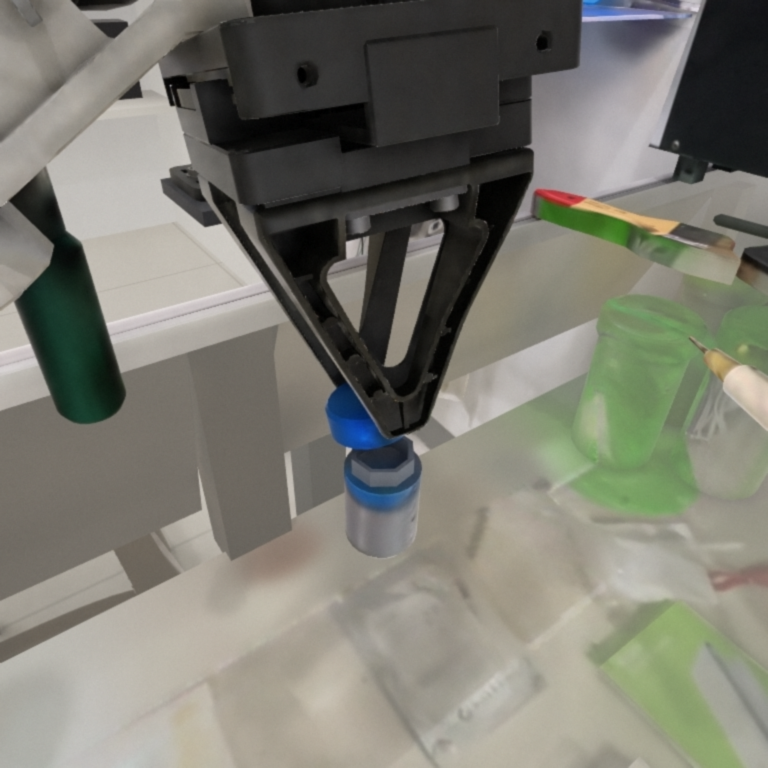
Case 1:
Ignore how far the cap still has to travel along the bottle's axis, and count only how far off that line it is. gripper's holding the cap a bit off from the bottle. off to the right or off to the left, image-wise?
to the left
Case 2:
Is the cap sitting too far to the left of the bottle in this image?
Yes
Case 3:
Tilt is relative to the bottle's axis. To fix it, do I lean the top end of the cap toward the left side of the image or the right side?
Right side
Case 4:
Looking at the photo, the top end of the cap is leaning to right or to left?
left
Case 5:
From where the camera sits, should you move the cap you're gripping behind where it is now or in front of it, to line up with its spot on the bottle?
In front
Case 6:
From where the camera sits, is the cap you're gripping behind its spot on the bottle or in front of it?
Behind
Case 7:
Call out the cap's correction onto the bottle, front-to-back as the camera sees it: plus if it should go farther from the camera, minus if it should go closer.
-3.2 mm
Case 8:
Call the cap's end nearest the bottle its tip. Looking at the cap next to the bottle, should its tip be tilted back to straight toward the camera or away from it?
Its tip should be tilted back away from the camera.
